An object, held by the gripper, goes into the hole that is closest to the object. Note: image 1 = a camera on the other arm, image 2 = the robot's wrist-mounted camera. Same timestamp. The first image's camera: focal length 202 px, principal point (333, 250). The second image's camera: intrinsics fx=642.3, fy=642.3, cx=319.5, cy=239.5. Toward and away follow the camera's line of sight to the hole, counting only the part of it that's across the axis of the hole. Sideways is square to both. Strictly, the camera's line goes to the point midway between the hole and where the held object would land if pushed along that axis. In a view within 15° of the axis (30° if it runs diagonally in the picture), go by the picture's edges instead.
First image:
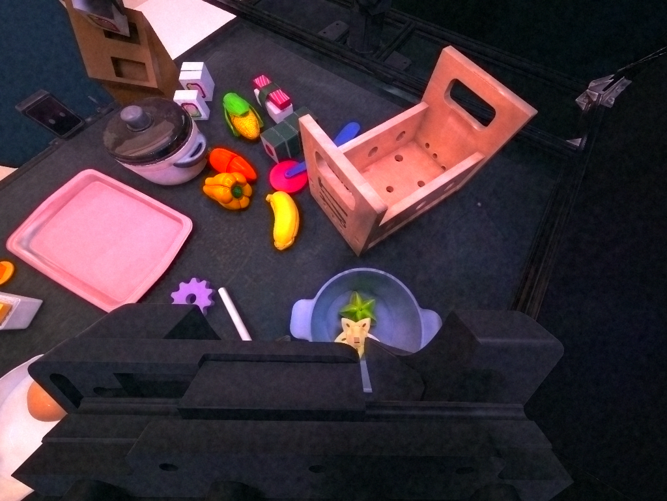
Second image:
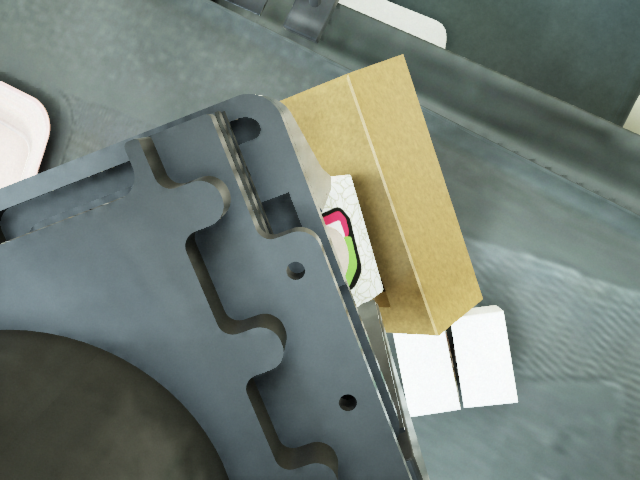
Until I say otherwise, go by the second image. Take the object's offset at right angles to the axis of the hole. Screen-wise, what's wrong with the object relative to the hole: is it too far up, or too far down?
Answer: It's too far up on the screen.
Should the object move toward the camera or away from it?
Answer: away
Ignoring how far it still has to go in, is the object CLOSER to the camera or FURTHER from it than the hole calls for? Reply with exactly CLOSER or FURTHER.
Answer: CLOSER
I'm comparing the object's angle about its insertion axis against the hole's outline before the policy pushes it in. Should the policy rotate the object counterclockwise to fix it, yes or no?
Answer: Yes.
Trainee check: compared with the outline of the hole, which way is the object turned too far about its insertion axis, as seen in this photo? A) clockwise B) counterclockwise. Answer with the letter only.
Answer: A
